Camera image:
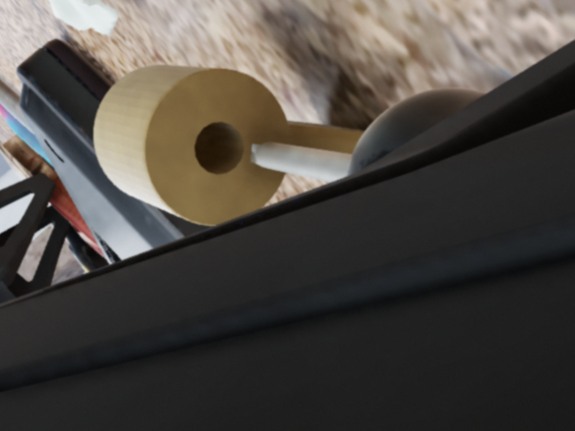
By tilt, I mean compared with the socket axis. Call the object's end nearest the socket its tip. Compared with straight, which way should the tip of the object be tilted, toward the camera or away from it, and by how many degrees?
Toward the camera, 6°
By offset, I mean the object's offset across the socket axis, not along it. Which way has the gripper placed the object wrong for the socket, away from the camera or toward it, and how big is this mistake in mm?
Away from the camera, 6.6 mm.
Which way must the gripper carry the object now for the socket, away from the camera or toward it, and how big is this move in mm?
Toward the camera, 6.6 mm.
